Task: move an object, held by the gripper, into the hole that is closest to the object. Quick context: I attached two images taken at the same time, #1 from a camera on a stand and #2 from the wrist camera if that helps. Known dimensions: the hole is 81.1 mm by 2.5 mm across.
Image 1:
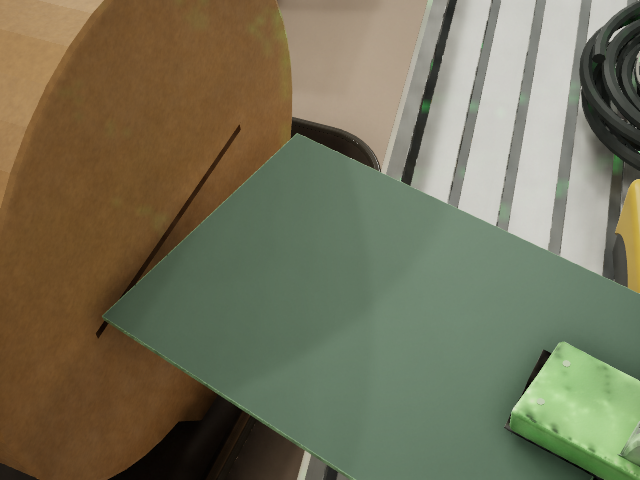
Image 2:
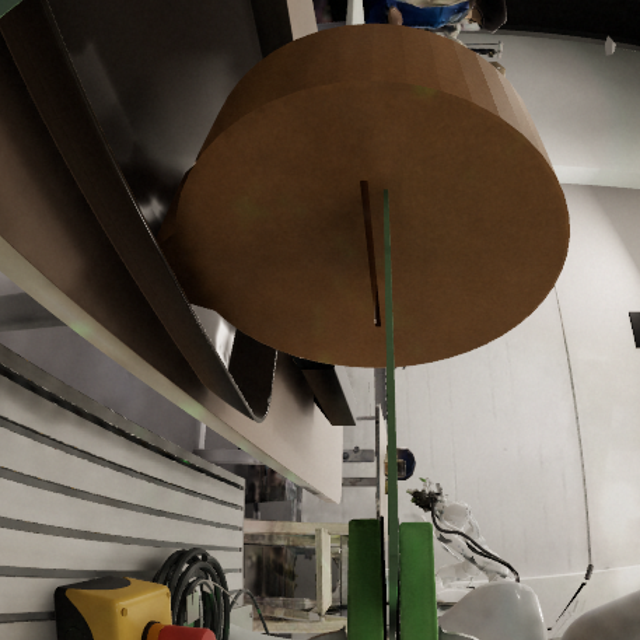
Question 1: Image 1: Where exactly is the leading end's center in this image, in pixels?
(206, 219)
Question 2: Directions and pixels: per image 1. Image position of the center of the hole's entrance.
(174, 223)
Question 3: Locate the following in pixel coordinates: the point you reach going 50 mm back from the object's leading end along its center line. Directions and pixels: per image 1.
(355, 300)
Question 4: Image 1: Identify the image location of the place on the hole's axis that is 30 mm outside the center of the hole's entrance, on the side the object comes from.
(269, 253)
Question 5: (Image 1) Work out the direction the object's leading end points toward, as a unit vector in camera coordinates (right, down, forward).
[-0.79, -0.42, 0.44]
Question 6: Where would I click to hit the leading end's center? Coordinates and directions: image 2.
(387, 287)
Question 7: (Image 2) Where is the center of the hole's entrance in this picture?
(372, 264)
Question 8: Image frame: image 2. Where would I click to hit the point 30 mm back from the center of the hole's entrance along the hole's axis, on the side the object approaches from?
(370, 326)
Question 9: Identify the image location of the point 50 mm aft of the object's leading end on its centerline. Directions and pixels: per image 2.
(389, 386)
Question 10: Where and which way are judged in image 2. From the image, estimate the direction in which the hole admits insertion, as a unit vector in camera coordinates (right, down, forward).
[0.01, -0.85, 0.52]
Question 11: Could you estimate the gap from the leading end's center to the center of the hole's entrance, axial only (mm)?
11.4 mm
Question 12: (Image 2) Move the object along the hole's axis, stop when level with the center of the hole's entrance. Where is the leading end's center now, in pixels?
(387, 265)
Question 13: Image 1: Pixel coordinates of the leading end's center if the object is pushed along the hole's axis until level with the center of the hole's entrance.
(170, 208)
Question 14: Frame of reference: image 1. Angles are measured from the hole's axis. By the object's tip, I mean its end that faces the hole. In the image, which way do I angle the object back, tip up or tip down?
Tip down
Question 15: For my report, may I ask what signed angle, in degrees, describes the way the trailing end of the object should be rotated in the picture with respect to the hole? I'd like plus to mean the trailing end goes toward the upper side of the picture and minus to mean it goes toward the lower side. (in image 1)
+10°
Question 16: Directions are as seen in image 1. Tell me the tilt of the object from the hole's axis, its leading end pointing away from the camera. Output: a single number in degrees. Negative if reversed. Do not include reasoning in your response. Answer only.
8
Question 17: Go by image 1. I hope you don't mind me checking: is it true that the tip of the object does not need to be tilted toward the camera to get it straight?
No
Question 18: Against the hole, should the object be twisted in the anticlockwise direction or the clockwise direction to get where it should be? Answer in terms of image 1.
anticlockwise
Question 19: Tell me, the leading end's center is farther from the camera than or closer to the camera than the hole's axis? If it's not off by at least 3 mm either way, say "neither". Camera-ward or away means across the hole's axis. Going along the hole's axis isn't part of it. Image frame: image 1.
Closer
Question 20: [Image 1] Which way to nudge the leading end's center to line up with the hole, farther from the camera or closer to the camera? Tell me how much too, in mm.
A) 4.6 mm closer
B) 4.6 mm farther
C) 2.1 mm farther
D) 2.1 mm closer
B
